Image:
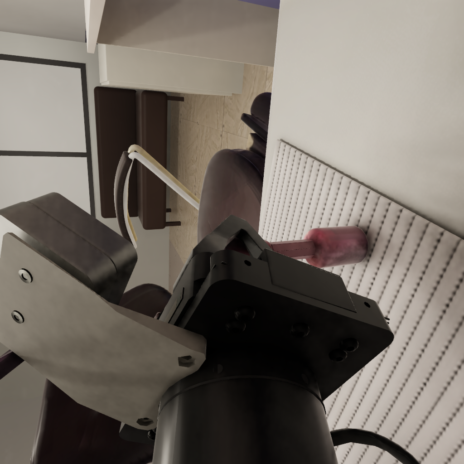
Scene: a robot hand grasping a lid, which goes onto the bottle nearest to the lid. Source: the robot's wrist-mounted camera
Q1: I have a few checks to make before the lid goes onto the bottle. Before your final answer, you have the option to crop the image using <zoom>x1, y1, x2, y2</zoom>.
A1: <zoom>200, 210, 300, 310</zoom>
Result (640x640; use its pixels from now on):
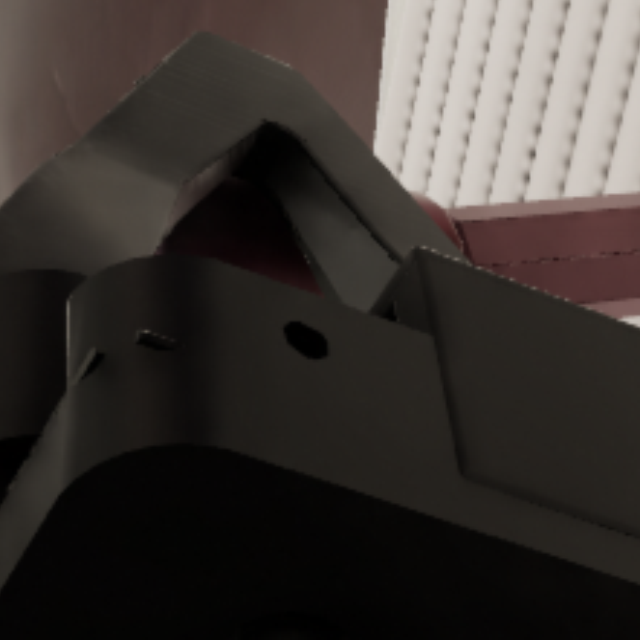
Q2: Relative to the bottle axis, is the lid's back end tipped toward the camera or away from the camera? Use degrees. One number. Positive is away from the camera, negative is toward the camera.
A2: -12
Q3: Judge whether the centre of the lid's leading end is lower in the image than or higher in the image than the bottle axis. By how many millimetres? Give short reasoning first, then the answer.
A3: Leading end at (414, 275), bottle at (444, 272)
Gap along the axis ≈ 3.4 mm
Pushed straight on, it lands at (445, 272)
Its miss has a component of 0.5 px down in the image
Scale that way ≈ 10.35 px/mm
Offset = 0.5 / 10.35 = 0.0 mm
Final answer: 0.0 mm
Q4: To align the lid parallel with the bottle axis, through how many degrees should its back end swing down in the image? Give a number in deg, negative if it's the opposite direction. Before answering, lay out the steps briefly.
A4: Leading end at (414, 275)
20 mm back along its center line: (244, 257)
If it were straight, that would be at (222, 294)
The difference has a component of 34.1 px up in the image
At about 10.89 px/mm, that's 34.1 / 10.89 = 3.1 mm
Its back end leans asin(3.1 / 20) = 9° that way, so its leading end points down in the image
Final answer: 9
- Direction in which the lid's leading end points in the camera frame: [0.83, 0.12, 0.55]
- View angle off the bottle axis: 62°
